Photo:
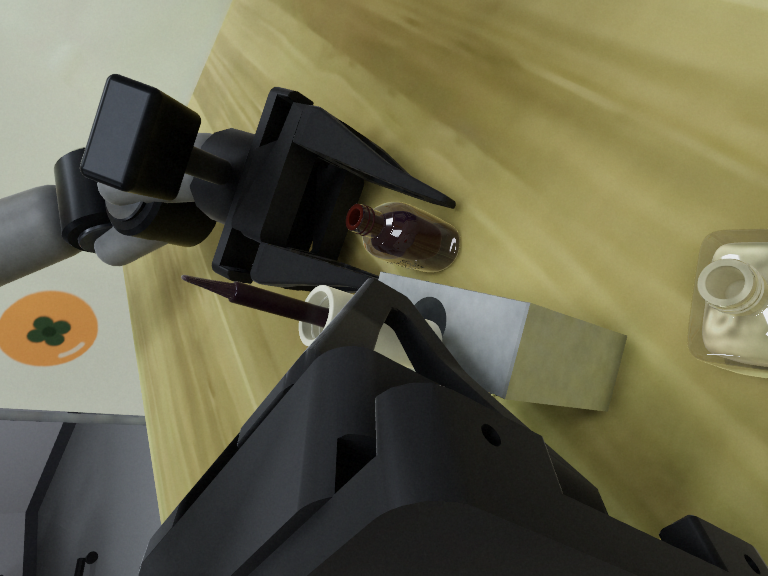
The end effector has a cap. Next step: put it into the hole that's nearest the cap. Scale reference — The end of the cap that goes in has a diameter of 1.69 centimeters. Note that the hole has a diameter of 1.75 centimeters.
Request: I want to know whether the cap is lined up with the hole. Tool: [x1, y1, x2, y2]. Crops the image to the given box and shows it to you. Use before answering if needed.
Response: [220, 210, 490, 480]
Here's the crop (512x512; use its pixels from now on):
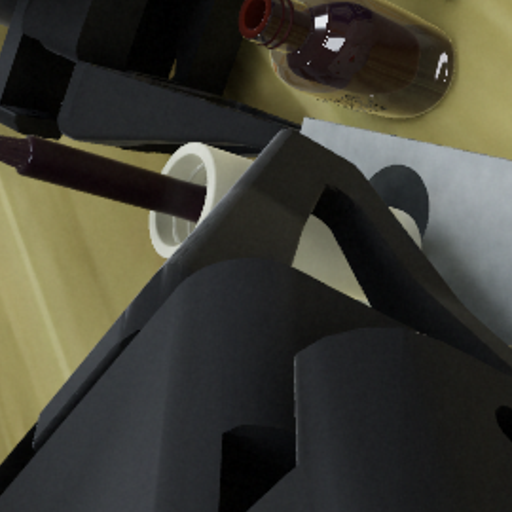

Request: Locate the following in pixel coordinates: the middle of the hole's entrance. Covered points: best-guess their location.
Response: (390, 215)

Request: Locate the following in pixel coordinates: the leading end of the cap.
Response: (388, 256)

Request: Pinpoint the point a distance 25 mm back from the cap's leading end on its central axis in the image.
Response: (268, 223)

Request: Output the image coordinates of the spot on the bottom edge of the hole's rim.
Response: (379, 265)

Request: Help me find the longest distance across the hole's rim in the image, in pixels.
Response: 103

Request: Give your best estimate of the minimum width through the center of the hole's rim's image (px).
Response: 73

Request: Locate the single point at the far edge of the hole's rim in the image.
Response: (355, 208)

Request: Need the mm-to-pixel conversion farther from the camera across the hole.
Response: 4.2

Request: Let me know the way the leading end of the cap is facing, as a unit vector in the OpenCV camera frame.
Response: [0.77, 0.26, 0.58]

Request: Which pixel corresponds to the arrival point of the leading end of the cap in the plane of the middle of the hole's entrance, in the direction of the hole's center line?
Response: (394, 257)

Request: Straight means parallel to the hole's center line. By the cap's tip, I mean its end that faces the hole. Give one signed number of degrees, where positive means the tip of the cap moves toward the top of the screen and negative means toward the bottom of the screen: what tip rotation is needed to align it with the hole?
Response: 2.9

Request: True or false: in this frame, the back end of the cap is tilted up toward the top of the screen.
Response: True

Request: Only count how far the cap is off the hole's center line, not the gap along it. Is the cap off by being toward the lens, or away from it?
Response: Toward the lens, 3.1 mm.

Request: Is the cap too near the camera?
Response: Yes

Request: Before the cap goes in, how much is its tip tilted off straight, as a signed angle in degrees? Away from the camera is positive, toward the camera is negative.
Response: -3.6°

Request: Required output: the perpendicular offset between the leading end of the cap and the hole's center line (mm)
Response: 7.5
